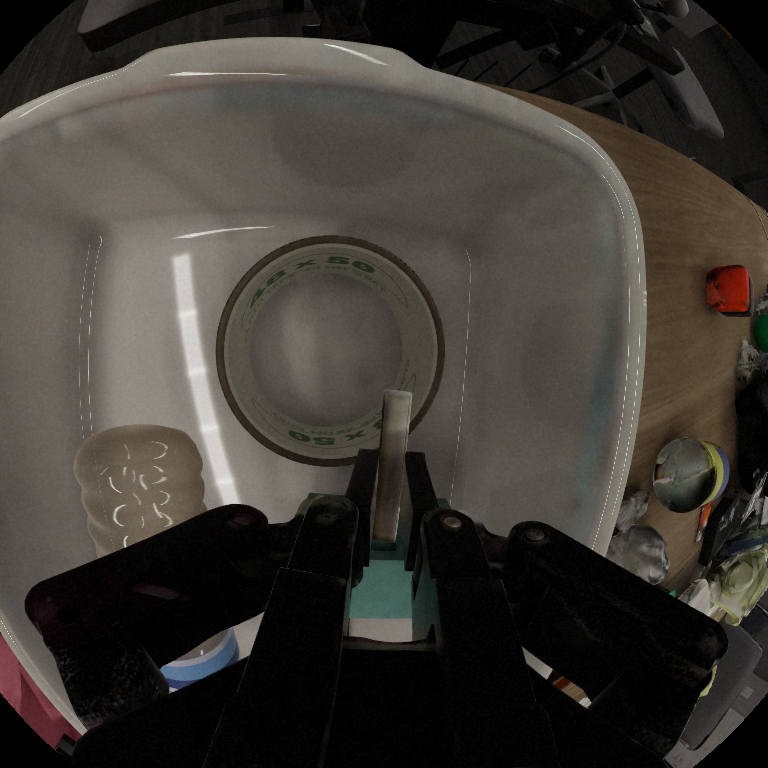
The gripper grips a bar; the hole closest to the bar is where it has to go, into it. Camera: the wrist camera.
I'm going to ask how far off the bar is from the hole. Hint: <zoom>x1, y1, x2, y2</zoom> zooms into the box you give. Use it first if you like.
<zoom>350, 460, 460, 570</zoom>
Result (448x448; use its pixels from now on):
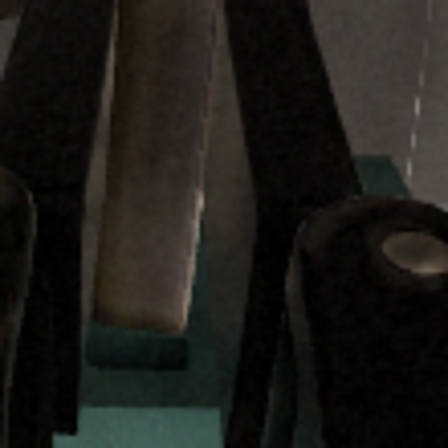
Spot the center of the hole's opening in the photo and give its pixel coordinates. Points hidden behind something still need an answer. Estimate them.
[138, 352]
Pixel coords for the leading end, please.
[139, 315]
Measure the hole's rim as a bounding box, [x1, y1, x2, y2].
[85, 334, 194, 370]
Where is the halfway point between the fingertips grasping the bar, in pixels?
[159, 58]
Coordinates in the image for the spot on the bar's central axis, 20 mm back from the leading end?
[156, 147]
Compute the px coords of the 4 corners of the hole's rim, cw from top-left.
[85, 334], [188, 337], [194, 370], [86, 368]
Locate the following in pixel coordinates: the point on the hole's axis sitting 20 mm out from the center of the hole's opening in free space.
[154, 175]
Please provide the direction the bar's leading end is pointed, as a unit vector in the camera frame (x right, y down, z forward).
[-0.07, 0.96, 0.26]
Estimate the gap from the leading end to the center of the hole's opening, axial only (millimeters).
5
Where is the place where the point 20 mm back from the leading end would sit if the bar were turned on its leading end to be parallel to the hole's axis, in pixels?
[155, 129]
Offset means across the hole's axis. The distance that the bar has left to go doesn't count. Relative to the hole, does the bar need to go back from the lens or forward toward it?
Back from the lens, 2 mm.
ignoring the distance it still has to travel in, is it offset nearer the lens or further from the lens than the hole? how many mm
nearer the lens, 2 mm
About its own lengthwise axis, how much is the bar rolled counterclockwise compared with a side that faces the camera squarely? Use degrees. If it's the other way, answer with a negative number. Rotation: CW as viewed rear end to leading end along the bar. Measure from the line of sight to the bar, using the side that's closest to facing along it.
-4
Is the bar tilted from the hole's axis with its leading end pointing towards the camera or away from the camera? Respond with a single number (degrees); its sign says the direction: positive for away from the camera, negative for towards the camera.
10
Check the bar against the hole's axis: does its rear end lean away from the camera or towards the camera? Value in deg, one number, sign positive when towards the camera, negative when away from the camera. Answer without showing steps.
10
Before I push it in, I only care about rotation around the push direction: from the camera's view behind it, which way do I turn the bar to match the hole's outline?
Counterclockwise
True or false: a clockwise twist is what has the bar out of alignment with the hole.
True
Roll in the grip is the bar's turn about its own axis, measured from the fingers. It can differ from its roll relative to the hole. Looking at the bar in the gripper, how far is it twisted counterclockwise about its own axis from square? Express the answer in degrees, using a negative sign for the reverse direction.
-6
